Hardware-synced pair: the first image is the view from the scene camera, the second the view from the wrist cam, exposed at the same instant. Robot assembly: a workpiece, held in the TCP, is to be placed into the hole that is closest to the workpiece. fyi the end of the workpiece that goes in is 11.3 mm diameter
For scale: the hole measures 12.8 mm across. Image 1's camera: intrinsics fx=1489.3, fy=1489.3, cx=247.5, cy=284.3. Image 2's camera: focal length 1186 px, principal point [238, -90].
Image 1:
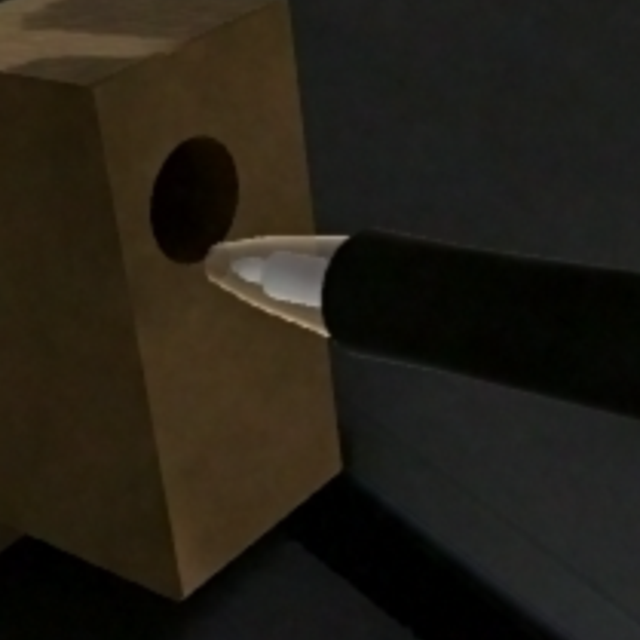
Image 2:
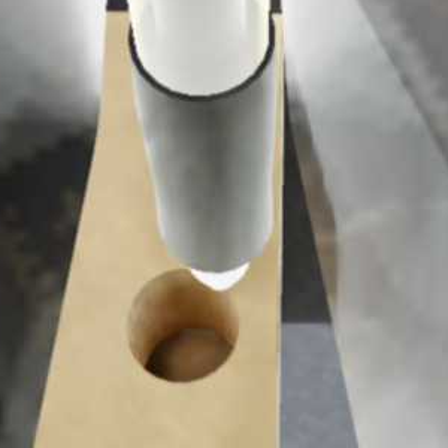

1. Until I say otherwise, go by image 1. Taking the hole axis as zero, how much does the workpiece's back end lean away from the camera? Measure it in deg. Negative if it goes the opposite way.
-3
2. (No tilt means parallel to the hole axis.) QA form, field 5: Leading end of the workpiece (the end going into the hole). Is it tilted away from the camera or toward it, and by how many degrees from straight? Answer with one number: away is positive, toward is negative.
3°
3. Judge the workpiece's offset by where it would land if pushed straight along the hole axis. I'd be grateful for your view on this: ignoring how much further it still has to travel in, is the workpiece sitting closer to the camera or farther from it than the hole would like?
closer
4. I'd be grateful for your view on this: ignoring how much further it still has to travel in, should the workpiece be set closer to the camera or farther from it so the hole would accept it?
farther
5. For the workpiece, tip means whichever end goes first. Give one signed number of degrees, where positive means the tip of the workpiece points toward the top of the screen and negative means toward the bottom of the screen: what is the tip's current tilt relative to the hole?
-2
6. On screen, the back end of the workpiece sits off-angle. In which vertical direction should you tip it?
Down
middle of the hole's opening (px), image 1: [195, 200]
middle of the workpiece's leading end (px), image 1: [217, 262]
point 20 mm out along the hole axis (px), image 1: [359, 236]
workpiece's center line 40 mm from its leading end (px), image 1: [591, 335]
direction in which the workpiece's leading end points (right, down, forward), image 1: [-0.74, -0.15, 0.66]
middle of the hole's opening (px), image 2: [182, 324]
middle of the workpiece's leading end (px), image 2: [220, 273]
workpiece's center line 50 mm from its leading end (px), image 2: [203, 66]
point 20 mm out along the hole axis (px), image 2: [169, 255]
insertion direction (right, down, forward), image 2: [0.03, 0.62, 0.79]
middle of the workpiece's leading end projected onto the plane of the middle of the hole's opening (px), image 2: [222, 293]
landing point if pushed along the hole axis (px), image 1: [171, 250]
